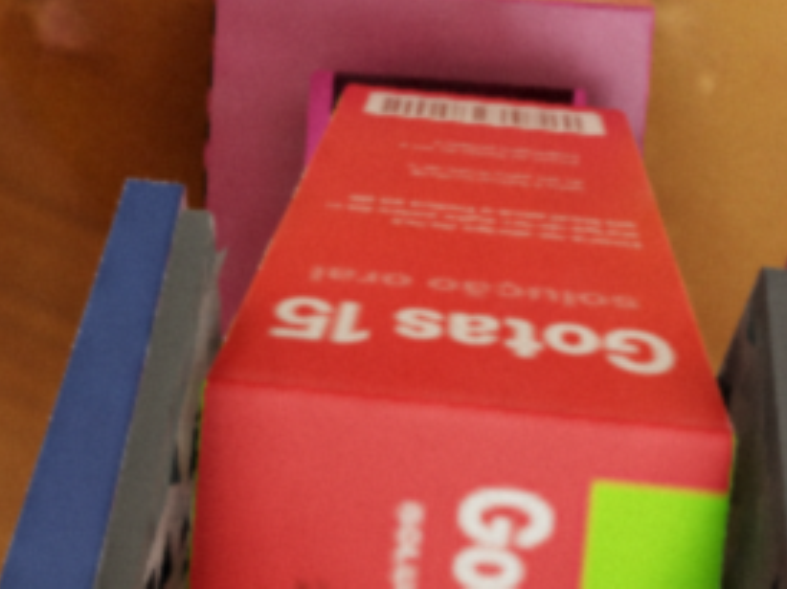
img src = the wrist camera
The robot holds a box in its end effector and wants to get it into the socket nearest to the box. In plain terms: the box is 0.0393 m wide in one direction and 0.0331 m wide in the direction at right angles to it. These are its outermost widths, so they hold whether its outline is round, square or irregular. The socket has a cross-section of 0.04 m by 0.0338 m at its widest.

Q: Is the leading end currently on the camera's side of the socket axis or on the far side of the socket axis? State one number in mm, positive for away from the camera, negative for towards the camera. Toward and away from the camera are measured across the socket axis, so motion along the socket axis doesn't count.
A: -1

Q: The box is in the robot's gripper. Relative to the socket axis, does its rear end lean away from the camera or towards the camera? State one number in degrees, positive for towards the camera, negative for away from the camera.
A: +1

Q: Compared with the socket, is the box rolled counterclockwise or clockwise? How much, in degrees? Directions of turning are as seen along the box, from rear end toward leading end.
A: 1 degree clockwise
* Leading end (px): (470, 258)
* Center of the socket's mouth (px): (437, 238)
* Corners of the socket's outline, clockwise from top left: (311, 69), (587, 90), (562, 405), (292, 382)
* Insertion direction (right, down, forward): [0.04, -0.11, 0.99]
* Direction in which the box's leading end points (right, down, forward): [0.03, -0.09, 1.00]
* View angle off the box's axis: 18 degrees
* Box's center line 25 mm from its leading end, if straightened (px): (463, 340)
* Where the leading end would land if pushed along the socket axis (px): (472, 238)
